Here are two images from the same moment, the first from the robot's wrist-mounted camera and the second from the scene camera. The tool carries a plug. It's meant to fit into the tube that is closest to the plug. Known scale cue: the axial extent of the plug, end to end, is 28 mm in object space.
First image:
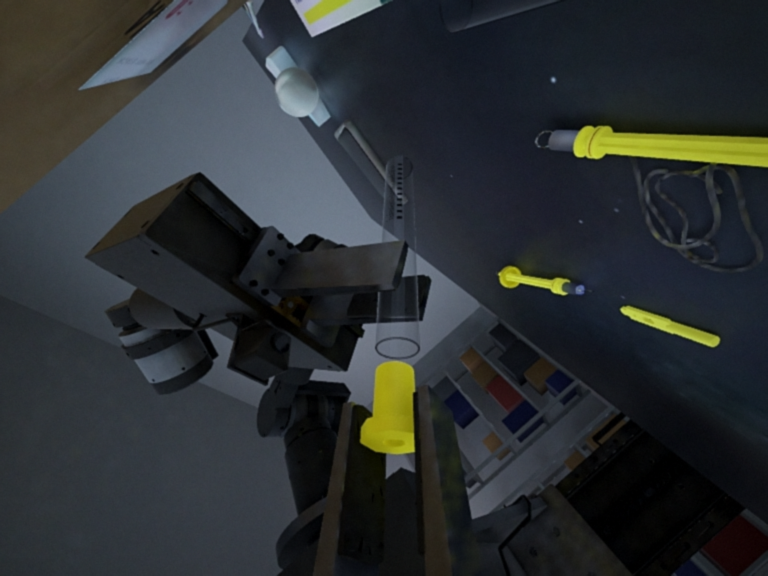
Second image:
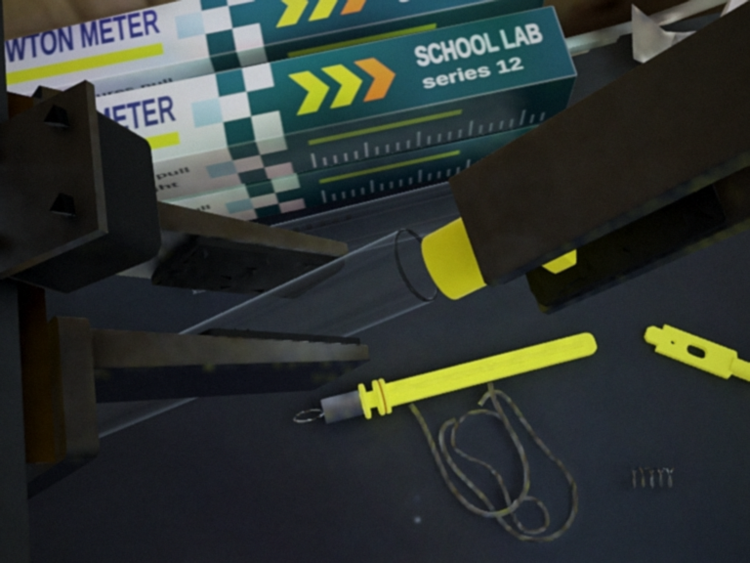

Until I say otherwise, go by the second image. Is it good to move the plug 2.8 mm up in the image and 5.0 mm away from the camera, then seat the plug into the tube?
No. Swing the plug's tail end 3° down in the image and 5° toward the camera, pivoting on its leading end. Then make that move, and slide it straight in.
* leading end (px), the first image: x=394, y=371
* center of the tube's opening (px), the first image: x=397, y=349
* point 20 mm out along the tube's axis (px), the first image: x=397, y=397
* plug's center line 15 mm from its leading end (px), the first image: x=394, y=406
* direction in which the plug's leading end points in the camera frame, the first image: [0.03, -0.71, 0.70]
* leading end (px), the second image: x=440, y=268
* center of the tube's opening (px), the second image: x=418, y=264
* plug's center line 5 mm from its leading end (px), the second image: x=458, y=259
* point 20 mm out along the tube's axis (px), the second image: x=491, y=232
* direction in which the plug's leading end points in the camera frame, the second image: [-0.81, 0.42, 0.41]
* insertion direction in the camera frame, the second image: [-0.80, 0.35, 0.48]
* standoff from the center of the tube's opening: 7.0 mm
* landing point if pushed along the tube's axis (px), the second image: x=414, y=279
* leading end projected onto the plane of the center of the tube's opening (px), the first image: x=395, y=355

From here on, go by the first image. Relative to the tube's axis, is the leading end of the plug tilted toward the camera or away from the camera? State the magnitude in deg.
away, 6°
